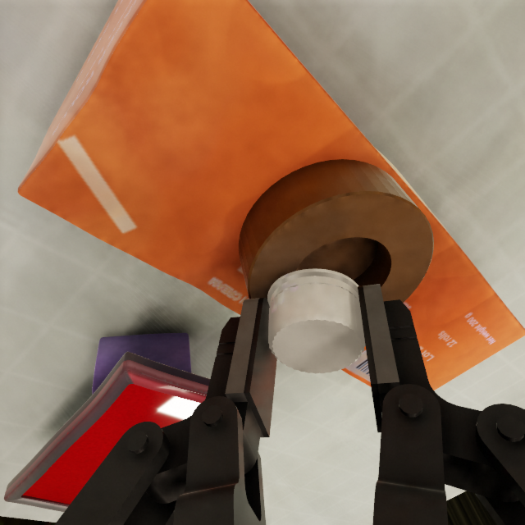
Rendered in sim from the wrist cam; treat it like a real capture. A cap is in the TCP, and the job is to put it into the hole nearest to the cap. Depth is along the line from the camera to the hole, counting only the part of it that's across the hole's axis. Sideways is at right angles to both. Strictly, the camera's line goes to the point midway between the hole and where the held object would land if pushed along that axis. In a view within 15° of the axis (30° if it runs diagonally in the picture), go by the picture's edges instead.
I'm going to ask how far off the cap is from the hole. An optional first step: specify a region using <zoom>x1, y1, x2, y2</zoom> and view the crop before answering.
<zoom>180, 170, 460, 450</zoom>
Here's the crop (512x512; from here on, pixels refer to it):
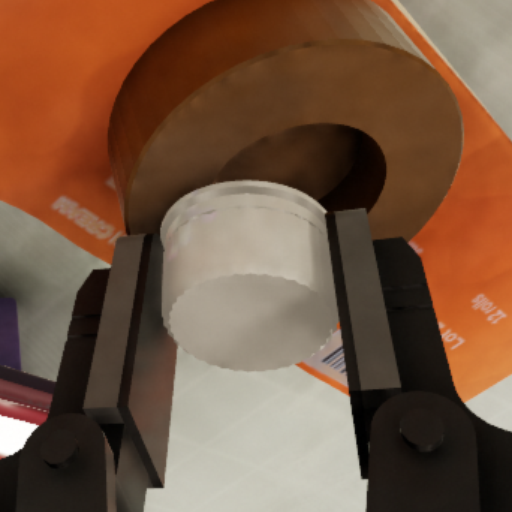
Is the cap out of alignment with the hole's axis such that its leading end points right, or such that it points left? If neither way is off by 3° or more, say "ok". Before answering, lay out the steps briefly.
Leading end at [246, 240]
10 mm back along its center line: [247, 282]
If it were straight, that would be at [263, 281]
The difference has a component of 14.7 px left
At about 5.8 px/mm, that's 14.7 / 5.8 = 2.5 mm
Its rear end leans asin(2.5 / 10) = 14° that way, so its leading end points right
So: Right
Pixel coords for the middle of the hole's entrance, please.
[297, 193]
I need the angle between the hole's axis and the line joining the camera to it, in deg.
47°
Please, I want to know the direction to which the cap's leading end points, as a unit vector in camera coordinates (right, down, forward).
[0.08, -0.65, 0.75]
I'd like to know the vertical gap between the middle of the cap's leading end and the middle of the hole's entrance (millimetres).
4.9 mm
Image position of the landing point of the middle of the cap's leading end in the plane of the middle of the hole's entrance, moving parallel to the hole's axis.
[239, 222]
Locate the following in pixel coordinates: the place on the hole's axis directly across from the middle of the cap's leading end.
[306, 211]
